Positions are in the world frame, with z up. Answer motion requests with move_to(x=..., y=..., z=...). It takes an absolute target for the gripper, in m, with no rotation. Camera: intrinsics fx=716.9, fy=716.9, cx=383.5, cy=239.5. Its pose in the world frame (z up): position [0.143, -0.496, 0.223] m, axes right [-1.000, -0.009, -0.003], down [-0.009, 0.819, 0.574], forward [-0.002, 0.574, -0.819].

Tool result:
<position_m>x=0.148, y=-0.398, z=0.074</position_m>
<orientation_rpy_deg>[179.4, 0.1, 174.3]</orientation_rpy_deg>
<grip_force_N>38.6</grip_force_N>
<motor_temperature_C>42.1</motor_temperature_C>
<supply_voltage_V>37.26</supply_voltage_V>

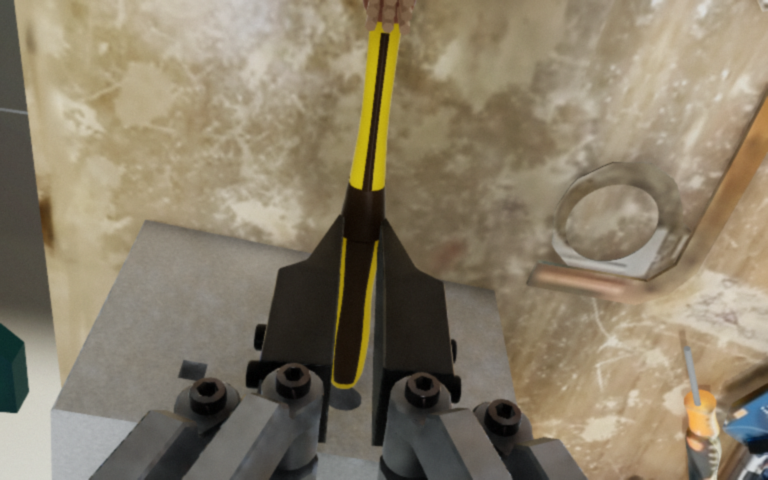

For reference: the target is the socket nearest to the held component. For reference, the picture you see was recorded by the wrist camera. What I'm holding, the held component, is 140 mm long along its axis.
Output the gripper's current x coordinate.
0.148 m

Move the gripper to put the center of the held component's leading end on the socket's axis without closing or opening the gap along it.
move_to(x=0.148, y=-0.398, z=0.077)

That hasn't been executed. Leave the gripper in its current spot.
move_to(x=0.148, y=-0.398, z=0.074)
